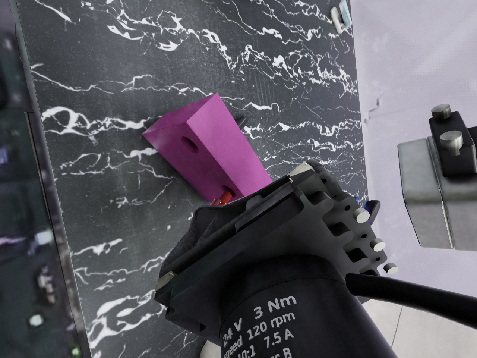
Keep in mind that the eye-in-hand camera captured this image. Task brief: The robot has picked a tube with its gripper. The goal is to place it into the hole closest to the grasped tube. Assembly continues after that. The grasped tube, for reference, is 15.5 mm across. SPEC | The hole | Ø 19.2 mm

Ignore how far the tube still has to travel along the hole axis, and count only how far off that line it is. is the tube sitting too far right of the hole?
yes
